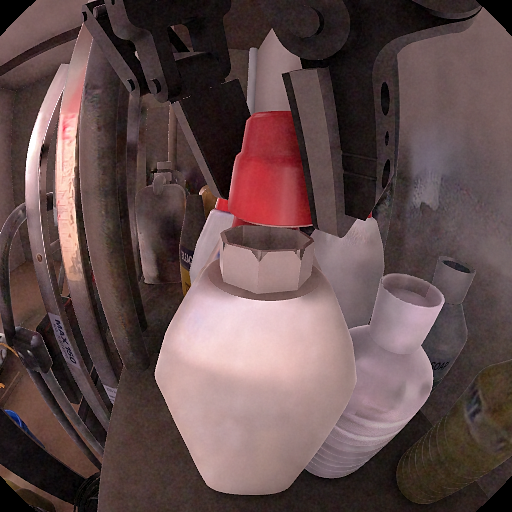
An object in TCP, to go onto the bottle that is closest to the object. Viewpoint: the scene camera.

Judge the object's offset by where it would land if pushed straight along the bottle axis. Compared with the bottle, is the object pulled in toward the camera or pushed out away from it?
Pushed out
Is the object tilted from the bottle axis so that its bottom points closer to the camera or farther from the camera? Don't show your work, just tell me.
farther
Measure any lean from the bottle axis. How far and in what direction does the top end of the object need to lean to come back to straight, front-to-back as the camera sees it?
10° away from the camera
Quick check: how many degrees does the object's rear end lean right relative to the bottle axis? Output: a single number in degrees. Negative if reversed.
-4
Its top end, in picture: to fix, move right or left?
right
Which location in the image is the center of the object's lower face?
[284, 206]
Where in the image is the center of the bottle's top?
[266, 235]
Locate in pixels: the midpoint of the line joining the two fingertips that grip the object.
[282, 179]
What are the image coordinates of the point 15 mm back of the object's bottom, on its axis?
[284, 157]
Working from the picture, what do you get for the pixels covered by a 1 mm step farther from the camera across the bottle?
1.0
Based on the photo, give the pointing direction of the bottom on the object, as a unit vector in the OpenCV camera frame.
[0.04, 0.86, 0.51]
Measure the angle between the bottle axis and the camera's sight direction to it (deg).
74
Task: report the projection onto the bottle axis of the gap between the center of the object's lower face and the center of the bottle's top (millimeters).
8.2
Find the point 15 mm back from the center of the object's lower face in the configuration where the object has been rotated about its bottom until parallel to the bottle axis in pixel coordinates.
[287, 157]
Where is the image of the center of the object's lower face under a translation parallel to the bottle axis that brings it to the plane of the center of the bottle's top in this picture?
[282, 231]
